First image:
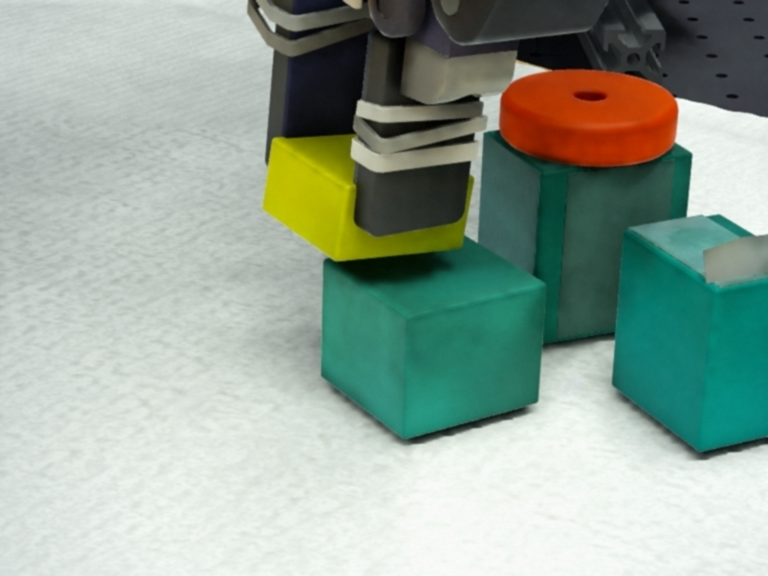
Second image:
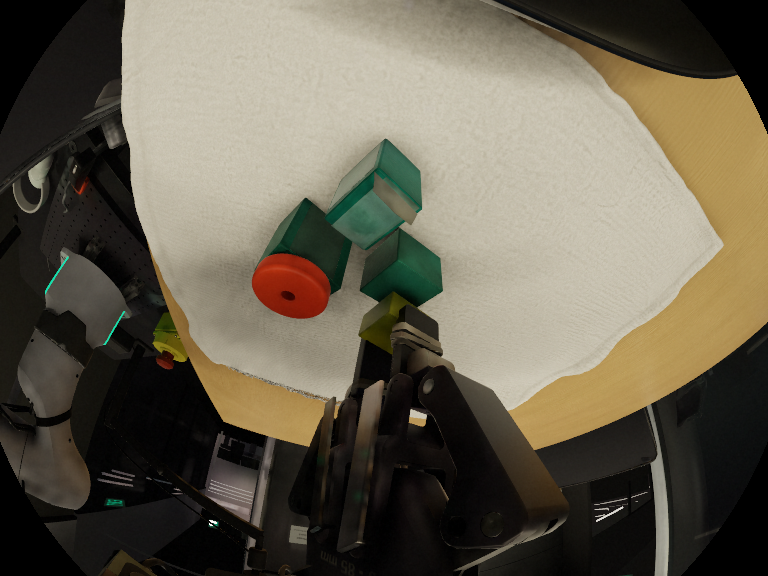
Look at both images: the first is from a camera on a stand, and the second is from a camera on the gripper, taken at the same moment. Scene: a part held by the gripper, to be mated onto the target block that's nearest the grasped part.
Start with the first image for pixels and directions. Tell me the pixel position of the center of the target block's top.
[433, 270]
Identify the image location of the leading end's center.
[361, 230]
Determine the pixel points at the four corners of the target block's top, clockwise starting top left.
[320, 257], [457, 228], [549, 283], [408, 316]
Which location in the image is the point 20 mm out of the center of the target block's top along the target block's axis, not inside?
[438, 171]
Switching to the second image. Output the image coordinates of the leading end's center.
[398, 317]
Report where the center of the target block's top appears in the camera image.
[400, 291]
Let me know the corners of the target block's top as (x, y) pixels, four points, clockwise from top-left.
[358, 291], [397, 259], [444, 291], [403, 317]
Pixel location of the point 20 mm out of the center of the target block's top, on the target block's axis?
[398, 323]
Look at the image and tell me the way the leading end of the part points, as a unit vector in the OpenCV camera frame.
[0.15, -0.66, 0.74]
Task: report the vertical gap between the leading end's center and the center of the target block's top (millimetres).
5.9 mm
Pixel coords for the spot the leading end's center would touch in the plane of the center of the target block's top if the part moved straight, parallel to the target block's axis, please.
[399, 309]
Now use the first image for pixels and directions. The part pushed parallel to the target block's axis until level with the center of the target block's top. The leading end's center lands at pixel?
[360, 258]
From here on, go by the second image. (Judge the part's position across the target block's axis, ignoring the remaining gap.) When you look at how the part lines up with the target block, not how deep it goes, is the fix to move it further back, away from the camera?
No
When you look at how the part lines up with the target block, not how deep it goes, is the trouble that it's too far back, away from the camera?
Yes
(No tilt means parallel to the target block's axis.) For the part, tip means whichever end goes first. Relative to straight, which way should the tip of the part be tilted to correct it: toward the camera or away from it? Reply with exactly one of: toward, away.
toward
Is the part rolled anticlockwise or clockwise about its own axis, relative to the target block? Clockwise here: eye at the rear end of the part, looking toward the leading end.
anticlockwise
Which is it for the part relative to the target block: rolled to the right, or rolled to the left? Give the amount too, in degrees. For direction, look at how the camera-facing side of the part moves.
left, 2 degrees
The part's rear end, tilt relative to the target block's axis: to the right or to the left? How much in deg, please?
left, 4 degrees
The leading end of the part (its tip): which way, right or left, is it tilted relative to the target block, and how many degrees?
Right, 4°
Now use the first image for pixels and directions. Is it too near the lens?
No
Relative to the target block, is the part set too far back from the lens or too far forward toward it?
Too far back from the lens, 4.5 mm.
